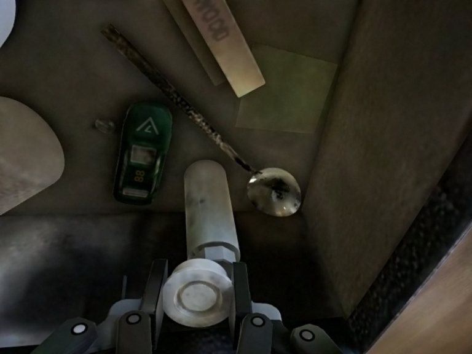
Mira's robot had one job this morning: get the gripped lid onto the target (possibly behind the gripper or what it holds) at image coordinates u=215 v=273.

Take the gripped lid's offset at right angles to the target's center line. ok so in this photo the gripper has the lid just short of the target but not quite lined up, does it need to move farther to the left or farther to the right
farther to the right
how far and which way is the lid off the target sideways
8 mm left
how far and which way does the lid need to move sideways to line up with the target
8 mm right
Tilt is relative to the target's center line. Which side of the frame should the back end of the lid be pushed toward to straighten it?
Right
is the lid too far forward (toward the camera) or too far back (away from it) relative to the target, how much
too far forward, 3 mm
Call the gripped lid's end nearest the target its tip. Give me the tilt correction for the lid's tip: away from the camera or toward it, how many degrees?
Toward the camera, 14°
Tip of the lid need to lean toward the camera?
Yes
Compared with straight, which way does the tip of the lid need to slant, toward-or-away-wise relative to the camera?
Toward the camera
